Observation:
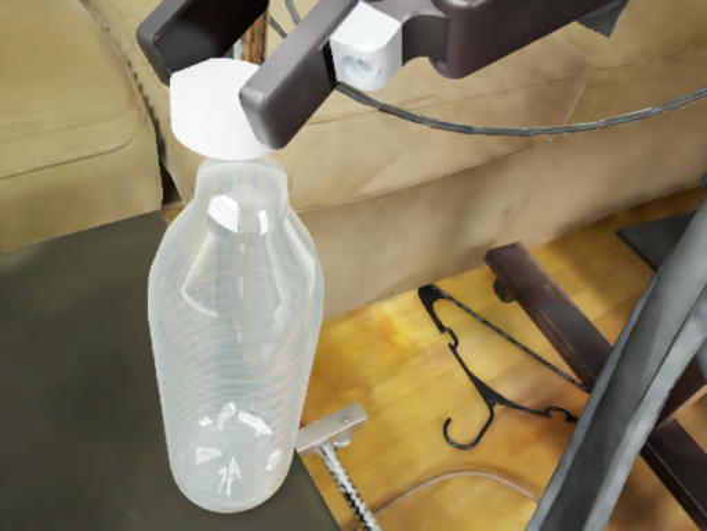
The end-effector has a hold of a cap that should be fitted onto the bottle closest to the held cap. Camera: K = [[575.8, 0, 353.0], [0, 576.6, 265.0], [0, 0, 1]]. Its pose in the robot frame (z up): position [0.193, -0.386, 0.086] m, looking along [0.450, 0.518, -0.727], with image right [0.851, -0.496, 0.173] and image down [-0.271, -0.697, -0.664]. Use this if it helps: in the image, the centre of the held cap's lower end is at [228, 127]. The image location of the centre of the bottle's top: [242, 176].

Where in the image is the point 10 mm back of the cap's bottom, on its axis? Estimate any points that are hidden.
[230, 93]
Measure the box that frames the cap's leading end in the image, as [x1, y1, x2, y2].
[171, 98, 283, 160]
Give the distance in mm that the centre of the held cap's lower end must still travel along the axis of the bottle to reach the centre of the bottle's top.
13.0 mm
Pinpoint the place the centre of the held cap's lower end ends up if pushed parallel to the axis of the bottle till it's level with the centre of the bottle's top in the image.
[228, 165]
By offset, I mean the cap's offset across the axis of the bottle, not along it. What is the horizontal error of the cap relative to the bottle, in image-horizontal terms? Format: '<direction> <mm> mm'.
left 4.2 mm
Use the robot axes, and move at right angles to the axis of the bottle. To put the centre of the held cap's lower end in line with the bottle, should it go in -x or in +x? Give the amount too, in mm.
+x, 2.1 mm
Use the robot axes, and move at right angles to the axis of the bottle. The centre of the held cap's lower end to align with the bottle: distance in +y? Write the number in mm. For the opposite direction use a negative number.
-5.9
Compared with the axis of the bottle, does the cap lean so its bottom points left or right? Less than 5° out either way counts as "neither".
neither
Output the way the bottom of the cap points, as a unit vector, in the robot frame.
[-0.04, -0.02, -1.00]
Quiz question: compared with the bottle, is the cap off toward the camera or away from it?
Away from it
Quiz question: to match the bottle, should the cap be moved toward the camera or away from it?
Toward it
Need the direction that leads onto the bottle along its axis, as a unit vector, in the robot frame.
[0.00, 0.00, -1.00]
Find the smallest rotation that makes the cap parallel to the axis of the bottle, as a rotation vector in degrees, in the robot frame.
[1, -2, 0]
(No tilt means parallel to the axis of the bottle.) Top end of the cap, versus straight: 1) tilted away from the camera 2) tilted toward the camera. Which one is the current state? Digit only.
1
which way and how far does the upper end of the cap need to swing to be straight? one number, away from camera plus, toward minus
-2.3°
